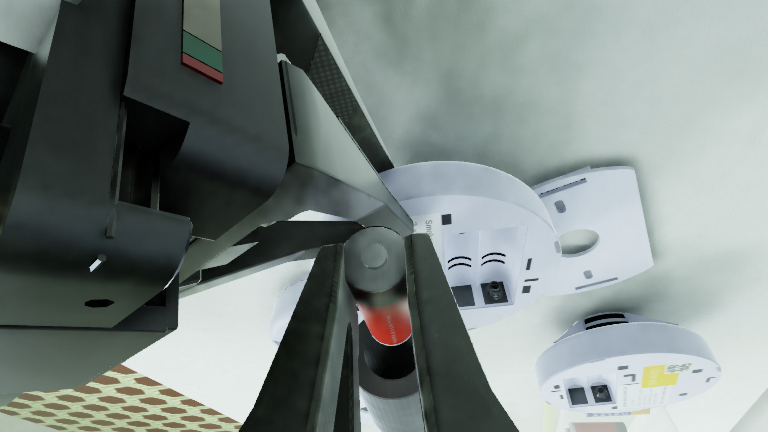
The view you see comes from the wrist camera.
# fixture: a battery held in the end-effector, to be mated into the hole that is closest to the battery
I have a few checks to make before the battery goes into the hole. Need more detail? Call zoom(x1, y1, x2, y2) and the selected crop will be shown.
zoom(220, 162, 490, 432)
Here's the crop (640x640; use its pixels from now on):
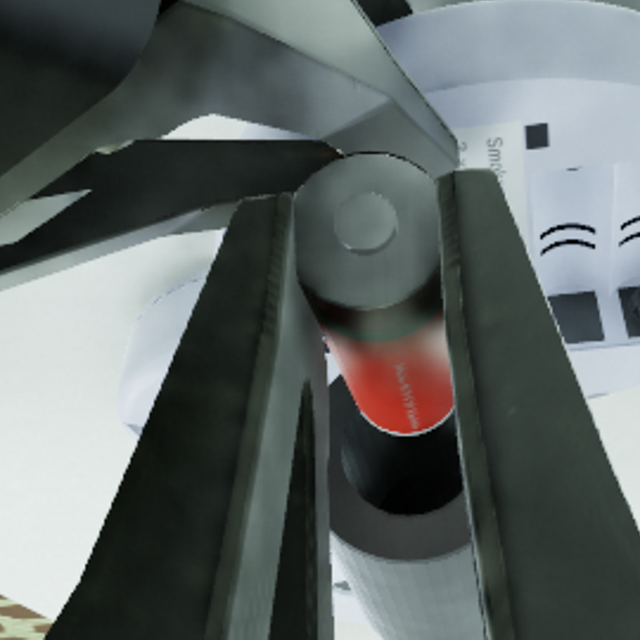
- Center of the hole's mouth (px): (410, 444)
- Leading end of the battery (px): (406, 379)
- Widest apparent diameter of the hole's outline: 141 px
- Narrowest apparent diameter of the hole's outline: 133 px
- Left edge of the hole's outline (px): (342, 462)
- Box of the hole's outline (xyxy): [341, 380, 480, 515]
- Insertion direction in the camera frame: [0.13, 0.67, 0.73]
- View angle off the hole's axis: 25 deg
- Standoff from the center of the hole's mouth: 8.4 mm
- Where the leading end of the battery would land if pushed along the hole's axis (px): (414, 409)
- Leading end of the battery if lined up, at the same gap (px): (402, 415)
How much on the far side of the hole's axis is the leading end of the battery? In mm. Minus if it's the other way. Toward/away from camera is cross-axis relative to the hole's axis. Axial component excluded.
4.6
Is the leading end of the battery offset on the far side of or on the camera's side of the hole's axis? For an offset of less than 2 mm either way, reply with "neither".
Far side
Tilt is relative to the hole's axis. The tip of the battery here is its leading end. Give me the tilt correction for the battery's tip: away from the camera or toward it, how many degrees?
Toward the camera, 14°
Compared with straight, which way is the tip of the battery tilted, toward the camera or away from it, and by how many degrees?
Away from the camera, 14°
